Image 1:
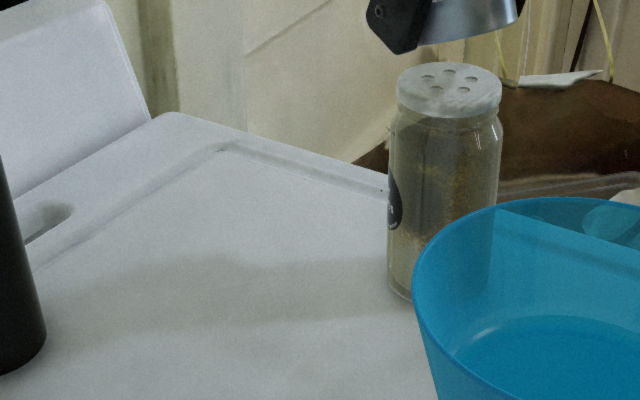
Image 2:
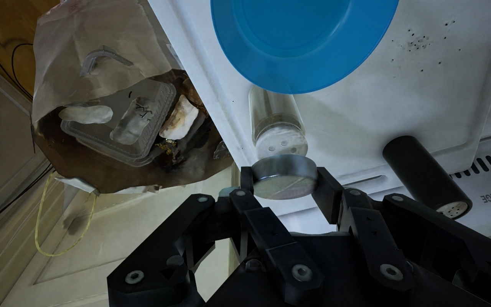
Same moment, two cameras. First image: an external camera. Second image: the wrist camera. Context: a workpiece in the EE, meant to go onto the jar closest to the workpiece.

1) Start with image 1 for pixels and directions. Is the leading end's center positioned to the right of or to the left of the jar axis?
Right

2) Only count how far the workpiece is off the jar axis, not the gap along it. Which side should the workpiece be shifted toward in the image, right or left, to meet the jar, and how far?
Left, 1.1 mm

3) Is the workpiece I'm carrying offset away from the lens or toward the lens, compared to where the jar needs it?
It's offset away from the lens.

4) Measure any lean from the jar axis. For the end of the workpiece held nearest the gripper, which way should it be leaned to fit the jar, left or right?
right

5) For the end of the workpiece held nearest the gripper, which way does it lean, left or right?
left

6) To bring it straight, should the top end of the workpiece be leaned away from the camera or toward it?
Lean it 15 degrees toward the camera.

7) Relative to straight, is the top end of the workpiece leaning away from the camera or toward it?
It leans 15 degrees away from the camera.
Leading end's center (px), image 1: [455, 33]
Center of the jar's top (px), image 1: [449, 81]
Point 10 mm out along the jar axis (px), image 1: [451, 56]
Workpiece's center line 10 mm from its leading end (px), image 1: [450, 5]
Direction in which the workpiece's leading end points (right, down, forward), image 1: [0.21, 0.95, 0.25]
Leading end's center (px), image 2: [282, 169]
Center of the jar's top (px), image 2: [281, 152]
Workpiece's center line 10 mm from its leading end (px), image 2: [283, 183]
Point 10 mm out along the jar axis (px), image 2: [283, 161]
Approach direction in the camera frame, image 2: [-0.03, -0.64, 0.76]
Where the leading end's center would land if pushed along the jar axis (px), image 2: [278, 152]
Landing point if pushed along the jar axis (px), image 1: [452, 79]

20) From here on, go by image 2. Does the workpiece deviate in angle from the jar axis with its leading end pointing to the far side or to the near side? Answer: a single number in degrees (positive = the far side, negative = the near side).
-20

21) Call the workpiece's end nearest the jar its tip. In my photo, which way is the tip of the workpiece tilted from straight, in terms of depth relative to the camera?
Toward the camera
